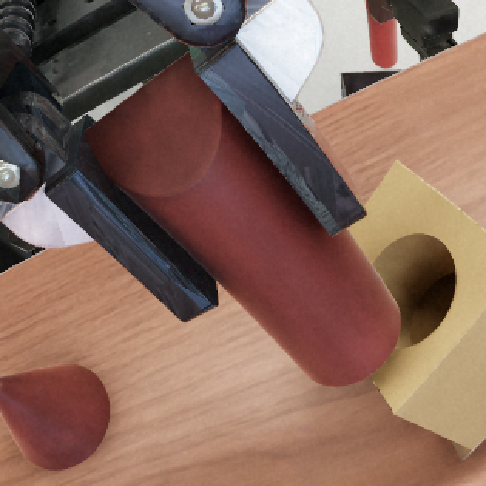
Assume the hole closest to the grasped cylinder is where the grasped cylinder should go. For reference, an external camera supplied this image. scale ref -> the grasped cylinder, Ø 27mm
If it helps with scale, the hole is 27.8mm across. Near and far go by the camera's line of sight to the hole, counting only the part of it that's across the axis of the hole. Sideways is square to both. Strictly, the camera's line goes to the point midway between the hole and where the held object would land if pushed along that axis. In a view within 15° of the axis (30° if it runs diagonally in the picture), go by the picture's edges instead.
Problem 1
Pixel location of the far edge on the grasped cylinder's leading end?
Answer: [313, 310]

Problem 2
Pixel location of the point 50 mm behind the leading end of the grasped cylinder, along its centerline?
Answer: [228, 189]

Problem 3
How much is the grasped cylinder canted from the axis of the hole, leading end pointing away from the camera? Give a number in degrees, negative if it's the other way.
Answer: 4

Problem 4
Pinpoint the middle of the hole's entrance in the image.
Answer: [406, 289]

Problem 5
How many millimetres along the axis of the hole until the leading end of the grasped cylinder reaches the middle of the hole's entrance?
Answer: 7.0 mm

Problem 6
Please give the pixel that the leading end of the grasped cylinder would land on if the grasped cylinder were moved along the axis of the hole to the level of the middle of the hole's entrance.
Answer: [365, 343]

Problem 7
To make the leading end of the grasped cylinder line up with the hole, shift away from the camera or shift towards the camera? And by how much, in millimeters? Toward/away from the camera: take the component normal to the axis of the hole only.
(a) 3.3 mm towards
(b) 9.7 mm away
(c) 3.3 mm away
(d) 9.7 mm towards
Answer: a

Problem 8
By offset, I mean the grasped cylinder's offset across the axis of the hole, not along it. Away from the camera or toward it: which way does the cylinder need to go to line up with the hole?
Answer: toward

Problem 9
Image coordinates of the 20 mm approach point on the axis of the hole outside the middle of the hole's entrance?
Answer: [354, 255]

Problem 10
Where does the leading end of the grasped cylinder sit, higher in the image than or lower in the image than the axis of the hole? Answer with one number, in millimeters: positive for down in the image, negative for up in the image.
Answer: 15.7

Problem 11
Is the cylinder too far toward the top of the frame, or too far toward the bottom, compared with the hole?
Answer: Too far toward the bottom

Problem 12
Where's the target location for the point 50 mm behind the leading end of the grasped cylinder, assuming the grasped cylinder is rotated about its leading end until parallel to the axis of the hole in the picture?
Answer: [177, 249]

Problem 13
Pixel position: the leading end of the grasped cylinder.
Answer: [348, 334]

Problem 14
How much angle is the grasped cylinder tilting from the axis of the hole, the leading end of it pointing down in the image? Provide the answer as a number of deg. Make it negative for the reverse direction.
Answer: 16

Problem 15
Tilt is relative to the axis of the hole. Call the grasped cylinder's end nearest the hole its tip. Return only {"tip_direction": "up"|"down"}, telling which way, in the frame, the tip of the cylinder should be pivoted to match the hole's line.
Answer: {"tip_direction": "up"}
